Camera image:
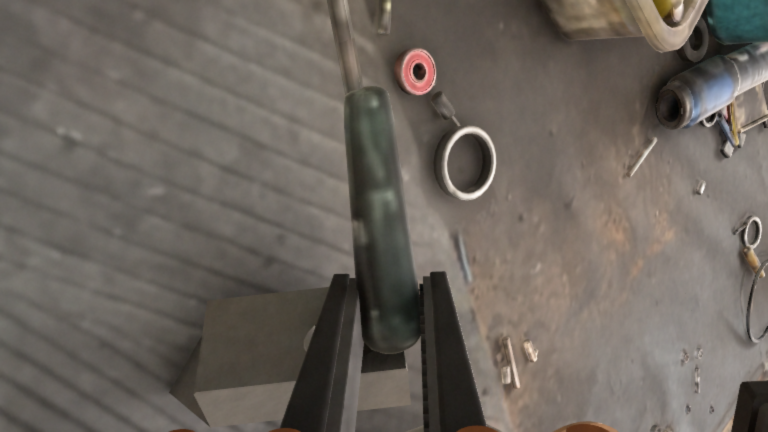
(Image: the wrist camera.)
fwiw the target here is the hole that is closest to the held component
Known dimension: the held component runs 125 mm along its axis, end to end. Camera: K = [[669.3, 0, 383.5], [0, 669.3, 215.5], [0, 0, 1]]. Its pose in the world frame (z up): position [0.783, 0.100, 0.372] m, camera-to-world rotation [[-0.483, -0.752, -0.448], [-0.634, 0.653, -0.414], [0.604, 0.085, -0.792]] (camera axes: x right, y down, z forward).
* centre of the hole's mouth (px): [343, 337]
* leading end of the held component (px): [394, 349]
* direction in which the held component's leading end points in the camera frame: [0.12, 0.91, 0.40]
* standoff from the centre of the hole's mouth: 1.7 mm
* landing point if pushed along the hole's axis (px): [394, 352]

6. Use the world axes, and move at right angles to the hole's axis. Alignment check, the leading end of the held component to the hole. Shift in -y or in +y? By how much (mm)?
+y, 5.1 mm

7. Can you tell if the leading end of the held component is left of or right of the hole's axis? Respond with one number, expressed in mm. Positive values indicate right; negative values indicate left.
14.0

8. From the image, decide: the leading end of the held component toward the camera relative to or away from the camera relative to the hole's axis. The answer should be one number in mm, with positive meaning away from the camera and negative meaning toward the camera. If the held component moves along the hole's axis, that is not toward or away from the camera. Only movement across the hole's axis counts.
-8.4

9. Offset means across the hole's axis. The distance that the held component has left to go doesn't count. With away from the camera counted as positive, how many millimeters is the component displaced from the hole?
-8.4 mm

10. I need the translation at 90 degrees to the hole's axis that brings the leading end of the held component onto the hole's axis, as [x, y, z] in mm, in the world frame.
[7.4, 5.1, -13.6]

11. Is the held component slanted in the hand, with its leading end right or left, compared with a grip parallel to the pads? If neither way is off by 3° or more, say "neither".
right

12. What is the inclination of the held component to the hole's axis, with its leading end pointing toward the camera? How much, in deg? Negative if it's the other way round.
19.8

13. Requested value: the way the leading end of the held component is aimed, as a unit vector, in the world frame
[-0.92, 0.35, -0.17]
